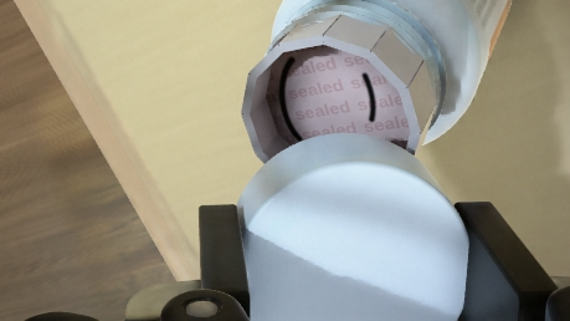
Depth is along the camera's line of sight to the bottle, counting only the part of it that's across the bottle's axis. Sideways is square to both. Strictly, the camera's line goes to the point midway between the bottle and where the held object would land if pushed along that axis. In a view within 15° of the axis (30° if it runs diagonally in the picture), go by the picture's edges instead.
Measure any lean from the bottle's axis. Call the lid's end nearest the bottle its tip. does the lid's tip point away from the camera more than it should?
yes
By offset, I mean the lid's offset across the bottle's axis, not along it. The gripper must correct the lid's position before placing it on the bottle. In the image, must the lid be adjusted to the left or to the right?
To the left
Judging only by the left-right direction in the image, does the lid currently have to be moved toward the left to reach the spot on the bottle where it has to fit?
Yes
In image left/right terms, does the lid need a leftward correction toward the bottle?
Yes
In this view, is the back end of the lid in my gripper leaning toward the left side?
No
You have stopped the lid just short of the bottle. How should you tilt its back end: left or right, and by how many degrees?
Left, 18°
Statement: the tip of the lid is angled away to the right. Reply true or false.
false
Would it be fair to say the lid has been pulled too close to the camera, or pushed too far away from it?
pushed
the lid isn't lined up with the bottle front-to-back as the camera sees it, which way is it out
back, away from the camera
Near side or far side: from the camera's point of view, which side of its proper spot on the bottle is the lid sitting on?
Far side
